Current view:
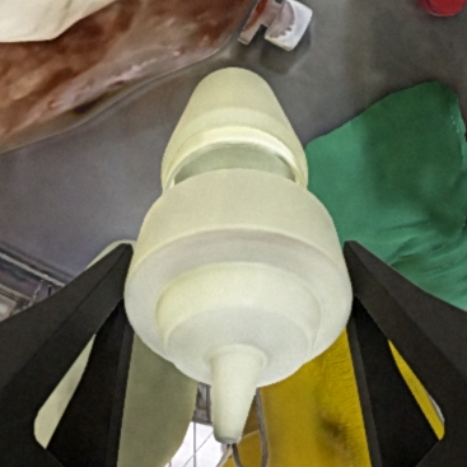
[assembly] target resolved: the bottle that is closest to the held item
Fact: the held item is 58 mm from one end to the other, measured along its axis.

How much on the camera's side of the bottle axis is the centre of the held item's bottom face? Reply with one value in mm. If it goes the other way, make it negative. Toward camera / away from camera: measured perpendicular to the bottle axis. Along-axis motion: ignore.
-0.1
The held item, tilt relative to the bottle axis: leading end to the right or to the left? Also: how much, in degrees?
1.5° right
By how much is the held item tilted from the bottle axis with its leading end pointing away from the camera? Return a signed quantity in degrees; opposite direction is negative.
-7.3
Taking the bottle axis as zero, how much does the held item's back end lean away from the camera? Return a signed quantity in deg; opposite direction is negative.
7.3
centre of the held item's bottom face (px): [238, 254]
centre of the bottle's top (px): [235, 210]
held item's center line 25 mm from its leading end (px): [238, 322]
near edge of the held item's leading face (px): [235, 167]
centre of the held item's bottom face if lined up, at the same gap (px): [236, 253]
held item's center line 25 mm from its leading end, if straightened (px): [240, 312]
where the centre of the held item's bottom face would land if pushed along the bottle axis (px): [236, 210]
